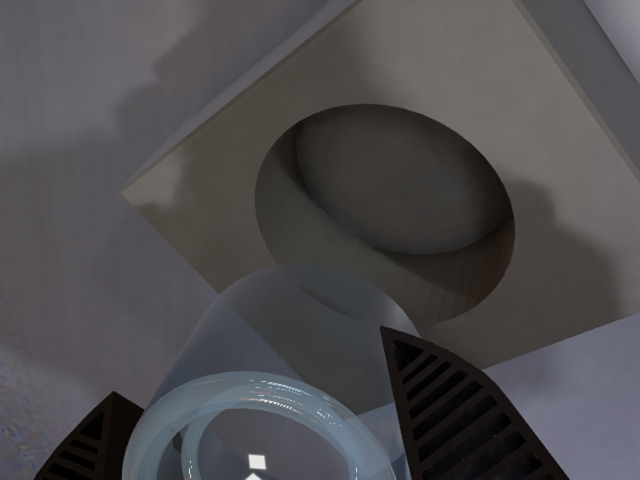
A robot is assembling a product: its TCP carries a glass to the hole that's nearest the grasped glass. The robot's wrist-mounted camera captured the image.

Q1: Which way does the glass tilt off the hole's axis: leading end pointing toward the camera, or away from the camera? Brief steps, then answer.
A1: If it were straight, the glass would be seen about 50° from end-on
It's seen about 29° from end-on
Its rear end leans 50 - 29 = 21° toward the camera, so its leading end points away from the camera
Answer: Away
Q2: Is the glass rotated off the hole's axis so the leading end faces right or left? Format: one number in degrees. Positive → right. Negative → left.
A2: -1
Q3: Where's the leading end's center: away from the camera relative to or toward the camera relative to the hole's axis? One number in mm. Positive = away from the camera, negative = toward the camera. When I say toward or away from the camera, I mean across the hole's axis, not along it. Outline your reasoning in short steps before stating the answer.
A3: Leading end at (307, 379), hole at (378, 226)
Gap along the axis ≈ 15.9 mm
Pushed straight in, it lands at (329, 327)
Its miss has a component of 112.5 px away from the camera
Scale that way ≈ 3.62 px/mm
Offset = 112.5 / 3.62 = 31.1 mm
Answer: 31.1
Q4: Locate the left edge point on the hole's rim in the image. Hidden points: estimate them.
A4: (257, 175)
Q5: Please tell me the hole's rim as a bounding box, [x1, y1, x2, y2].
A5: [254, 104, 514, 327]
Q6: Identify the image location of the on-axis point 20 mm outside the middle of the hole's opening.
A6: (352, 289)
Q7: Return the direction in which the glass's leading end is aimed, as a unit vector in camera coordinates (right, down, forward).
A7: [0.17, -0.28, 0.95]
